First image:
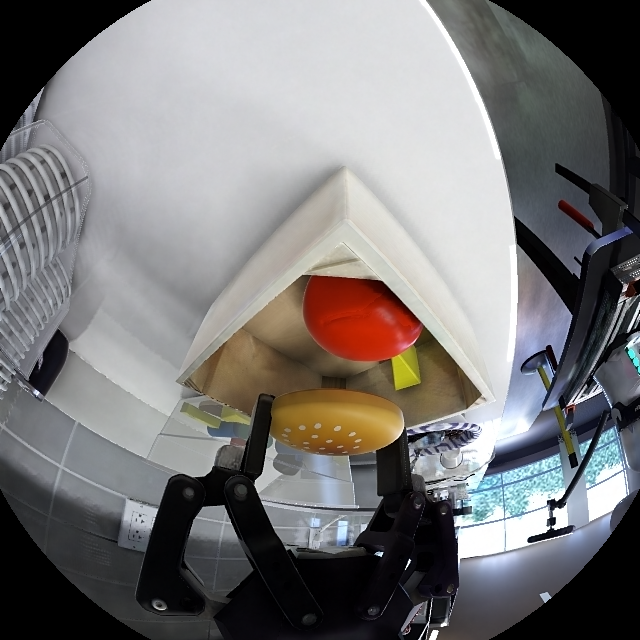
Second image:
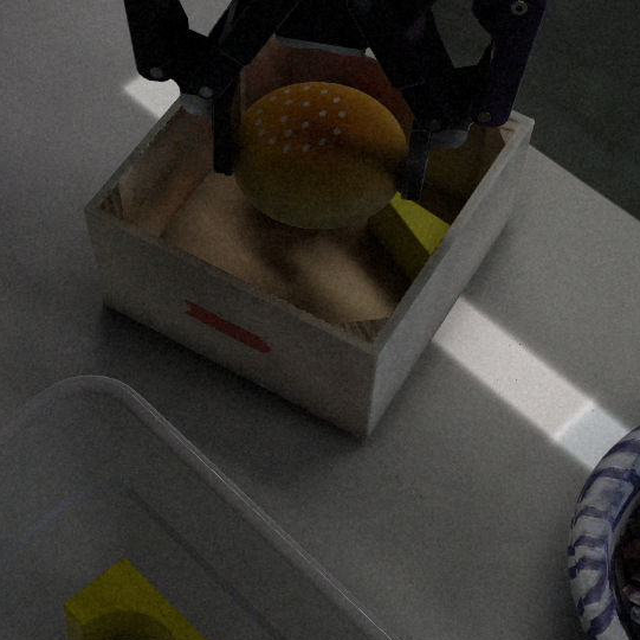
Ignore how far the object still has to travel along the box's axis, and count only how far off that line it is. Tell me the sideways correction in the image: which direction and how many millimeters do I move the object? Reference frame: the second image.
Left, 2.4 mm

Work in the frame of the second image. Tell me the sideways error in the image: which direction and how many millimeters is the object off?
Right, 2.4 mm

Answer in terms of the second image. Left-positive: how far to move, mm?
2.4 mm

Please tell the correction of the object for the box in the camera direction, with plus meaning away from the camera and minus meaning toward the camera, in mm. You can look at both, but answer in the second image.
+4.6 mm

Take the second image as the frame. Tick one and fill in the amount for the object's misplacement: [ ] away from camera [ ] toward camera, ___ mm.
Toward camera, 4.6 mm

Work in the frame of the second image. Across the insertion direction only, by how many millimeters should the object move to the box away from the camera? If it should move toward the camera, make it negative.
+4.6 mm
